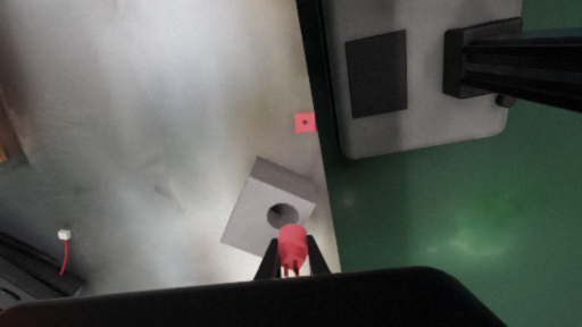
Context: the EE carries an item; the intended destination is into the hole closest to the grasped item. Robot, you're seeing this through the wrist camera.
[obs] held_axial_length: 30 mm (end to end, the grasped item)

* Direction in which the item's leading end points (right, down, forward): [-0.01, -0.46, 0.89]
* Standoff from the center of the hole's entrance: 22 mm
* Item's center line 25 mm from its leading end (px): [293, 268]
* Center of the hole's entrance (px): [282, 216]
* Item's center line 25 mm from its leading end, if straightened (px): [291, 266]
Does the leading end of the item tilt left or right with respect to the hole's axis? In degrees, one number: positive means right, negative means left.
-2
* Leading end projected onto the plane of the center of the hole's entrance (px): [293, 212]
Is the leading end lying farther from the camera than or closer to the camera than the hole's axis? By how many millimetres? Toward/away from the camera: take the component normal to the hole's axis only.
Closer, 4 mm
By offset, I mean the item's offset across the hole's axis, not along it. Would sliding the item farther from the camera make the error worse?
No
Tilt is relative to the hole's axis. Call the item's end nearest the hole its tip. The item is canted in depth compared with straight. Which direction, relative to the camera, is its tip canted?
Toward the camera
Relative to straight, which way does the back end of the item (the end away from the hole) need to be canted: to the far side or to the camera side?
Camera side
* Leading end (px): [292, 234]
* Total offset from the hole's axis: 8 mm
